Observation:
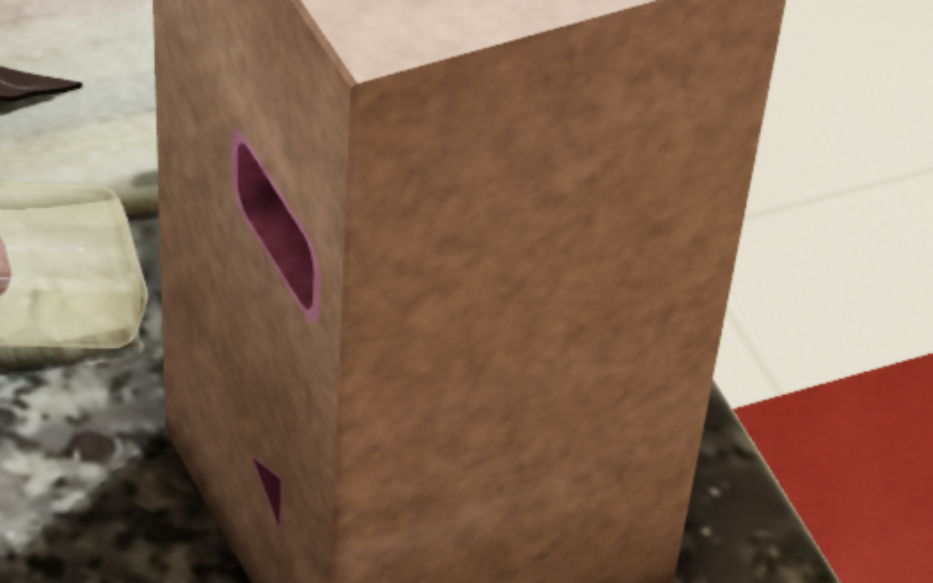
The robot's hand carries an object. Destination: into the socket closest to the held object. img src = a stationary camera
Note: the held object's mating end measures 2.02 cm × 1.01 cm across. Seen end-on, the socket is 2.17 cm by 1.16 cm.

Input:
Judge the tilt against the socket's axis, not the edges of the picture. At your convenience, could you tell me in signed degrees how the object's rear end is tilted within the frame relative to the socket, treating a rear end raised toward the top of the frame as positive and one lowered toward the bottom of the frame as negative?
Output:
+18°

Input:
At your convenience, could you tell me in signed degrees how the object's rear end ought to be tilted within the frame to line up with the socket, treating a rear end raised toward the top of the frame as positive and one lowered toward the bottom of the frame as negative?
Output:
-18°

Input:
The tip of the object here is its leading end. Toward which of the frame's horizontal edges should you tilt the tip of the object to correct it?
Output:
Toward the top edge

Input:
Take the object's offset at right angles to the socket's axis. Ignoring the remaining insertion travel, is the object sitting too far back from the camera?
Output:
No.

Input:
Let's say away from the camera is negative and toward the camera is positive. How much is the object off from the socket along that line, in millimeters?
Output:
+3 mm

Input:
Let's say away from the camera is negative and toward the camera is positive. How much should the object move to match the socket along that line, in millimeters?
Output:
-3 mm

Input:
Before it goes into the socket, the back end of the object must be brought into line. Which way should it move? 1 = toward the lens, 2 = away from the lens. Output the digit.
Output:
2

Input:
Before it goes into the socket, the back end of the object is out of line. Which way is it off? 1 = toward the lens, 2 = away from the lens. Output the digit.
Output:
1
